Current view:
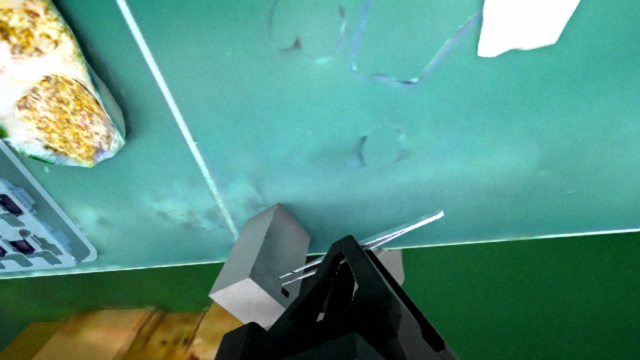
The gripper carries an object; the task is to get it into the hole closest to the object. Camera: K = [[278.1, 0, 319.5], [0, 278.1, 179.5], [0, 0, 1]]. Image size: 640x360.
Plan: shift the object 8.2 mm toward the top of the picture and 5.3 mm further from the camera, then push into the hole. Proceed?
Not yet. That move goes the wrong way. Turn the object 19° anticlockwise, as seen from its tail end. Shift the object 8.2 mm toward the bottom of the picture and 5.3 mm further from the camera. Then push it straight in.
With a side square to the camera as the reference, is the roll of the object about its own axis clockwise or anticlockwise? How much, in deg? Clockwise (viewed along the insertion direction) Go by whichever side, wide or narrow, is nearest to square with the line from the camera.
Hard to tell from this view: somewhere between 13° anticlockwise and 49° anticlockwise. I'd look again from closer, or from another side.
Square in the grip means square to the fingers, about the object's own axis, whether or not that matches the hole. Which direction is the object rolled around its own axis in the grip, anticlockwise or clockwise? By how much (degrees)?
Hard to tell from this view: somewhere between 24° clockwise and 12° anticlockwise. I'd look again from closer, or from another side.
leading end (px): [280, 281]
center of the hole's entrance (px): [285, 292]
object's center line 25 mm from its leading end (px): [309, 269]
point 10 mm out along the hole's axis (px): [296, 288]
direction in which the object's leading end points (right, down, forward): [-0.81, 0.46, 0.37]
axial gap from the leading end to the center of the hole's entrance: 3.0 mm
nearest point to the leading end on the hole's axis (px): [288, 291]
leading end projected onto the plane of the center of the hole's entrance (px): [277, 282]
